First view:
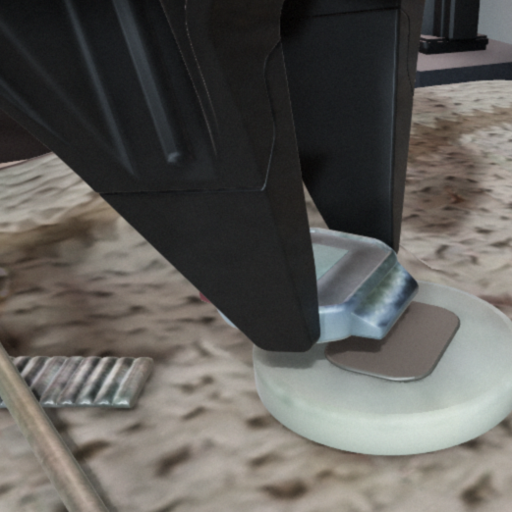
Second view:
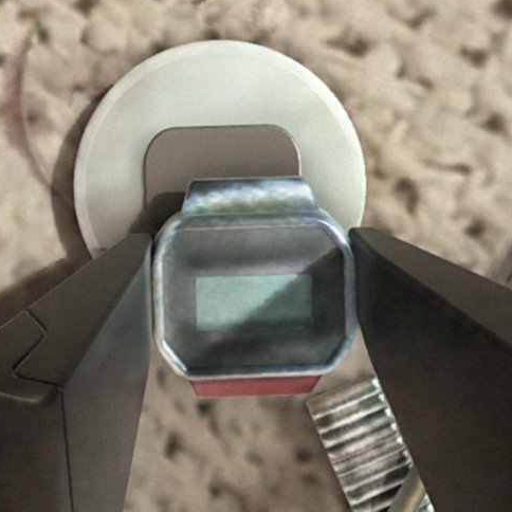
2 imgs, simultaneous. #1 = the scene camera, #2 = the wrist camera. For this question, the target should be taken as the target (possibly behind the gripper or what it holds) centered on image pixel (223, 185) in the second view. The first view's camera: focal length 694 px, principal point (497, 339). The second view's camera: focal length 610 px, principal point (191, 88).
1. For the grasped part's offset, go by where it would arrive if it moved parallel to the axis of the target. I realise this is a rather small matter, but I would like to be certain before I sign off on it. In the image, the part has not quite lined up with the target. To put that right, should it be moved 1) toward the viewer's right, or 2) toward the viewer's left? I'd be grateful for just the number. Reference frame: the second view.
2
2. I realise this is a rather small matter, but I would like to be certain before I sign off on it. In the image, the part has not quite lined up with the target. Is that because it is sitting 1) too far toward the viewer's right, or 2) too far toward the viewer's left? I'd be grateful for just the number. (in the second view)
1
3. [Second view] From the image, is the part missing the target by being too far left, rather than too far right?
No
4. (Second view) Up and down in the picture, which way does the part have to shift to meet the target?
Up
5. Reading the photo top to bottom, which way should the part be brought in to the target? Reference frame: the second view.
Toward the top
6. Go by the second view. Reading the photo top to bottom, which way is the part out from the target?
Toward the bottom
